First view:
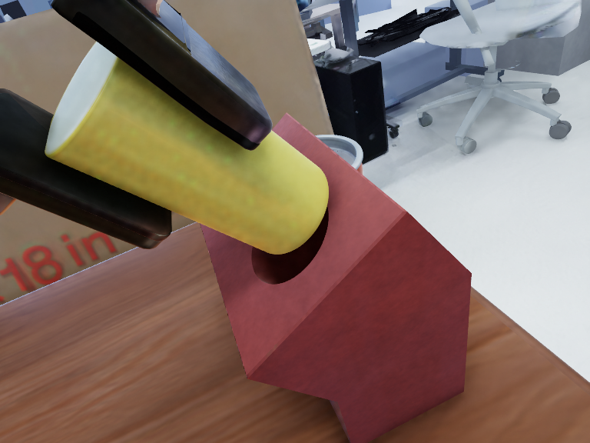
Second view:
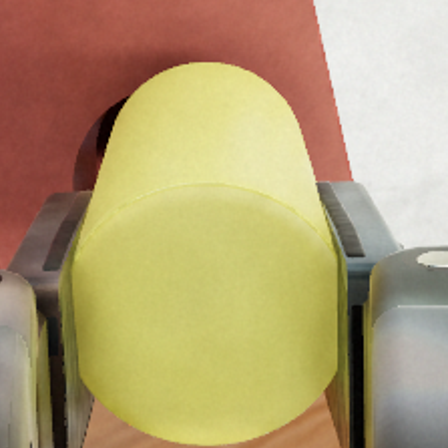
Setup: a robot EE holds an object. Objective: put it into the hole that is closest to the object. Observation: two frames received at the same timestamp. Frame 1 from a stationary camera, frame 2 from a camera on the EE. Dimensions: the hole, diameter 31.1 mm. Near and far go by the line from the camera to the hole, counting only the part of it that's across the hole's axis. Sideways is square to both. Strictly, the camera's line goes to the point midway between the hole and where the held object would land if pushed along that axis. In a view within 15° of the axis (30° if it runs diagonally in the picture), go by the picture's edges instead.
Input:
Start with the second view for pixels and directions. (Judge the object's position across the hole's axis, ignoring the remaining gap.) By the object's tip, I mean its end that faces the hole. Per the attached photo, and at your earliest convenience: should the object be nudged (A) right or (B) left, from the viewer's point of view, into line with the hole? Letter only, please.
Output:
B
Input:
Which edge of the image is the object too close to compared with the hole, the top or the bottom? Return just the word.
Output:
top
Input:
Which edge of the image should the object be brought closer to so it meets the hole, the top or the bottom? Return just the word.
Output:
bottom
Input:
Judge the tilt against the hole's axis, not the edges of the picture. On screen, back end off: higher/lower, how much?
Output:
Lower, 8°
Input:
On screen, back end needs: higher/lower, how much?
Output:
Higher, 8°
